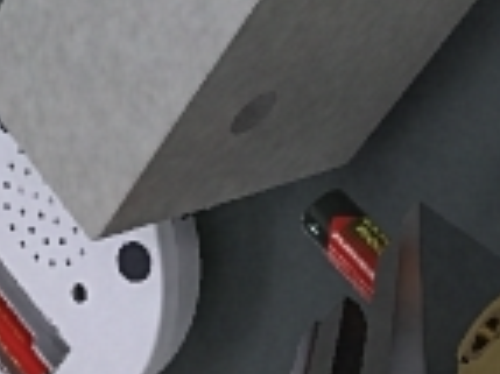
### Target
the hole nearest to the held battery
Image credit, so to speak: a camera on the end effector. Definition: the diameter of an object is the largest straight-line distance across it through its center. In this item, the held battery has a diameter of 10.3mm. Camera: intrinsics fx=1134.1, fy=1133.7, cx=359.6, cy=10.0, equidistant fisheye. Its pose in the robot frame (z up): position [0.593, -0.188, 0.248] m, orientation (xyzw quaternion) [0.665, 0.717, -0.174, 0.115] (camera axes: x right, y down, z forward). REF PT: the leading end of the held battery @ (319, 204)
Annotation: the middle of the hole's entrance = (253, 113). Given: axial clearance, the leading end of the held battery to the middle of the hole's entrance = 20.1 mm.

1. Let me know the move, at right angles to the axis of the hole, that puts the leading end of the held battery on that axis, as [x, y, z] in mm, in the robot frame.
[-2.7, 2.2, 2.7]
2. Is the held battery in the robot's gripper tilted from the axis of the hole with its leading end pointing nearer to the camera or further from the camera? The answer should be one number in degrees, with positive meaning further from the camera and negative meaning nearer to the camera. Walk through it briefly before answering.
If it were straight, the held battery would be seen about 75° from end-on
It's seen about 65° from end-on
Its tail end leans 75 - 65 = 10° nearer to the camera, so its leading end points further from the camera
Answer: 10
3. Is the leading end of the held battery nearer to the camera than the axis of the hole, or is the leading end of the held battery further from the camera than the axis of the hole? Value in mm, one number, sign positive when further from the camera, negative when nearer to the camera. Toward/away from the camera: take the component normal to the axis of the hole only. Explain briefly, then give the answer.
Leading end at (319, 204), hole at (253, 113)
Gap along the axis ≈ 20.1 mm
Pushed straight in, it lands at (249, 126)
Its miss has a component of 7.2 px further from the camera
Scale that way ≈ 1.91 px/mm
Offset = 7.2 / 1.91 = 3.8 mm
Answer: 3.8
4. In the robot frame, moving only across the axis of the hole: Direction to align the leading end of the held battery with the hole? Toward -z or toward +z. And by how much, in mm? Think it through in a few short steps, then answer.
Move to the right ≈ 2.2 mm, along [-0.73, 0.59, -0.35]
Move further from the camera ≈ -3.8 mm, along [0.28, -0.22, -0.94]
z: 2.2 × -0.35 + -3.8 × -0.94 = 2.8 mm
Answer: +z, 2.8 mm
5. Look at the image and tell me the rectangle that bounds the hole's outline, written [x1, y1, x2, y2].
[229, 91, 277, 134]
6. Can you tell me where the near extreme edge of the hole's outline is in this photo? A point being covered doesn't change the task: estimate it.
(246, 104)
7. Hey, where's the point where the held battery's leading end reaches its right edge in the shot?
(340, 185)
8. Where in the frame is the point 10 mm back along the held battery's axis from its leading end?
(354, 242)
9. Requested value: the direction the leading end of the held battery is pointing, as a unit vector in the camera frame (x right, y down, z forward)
[-0.63, -0.59, 0.50]
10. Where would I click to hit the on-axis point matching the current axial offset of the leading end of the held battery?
(325, 192)
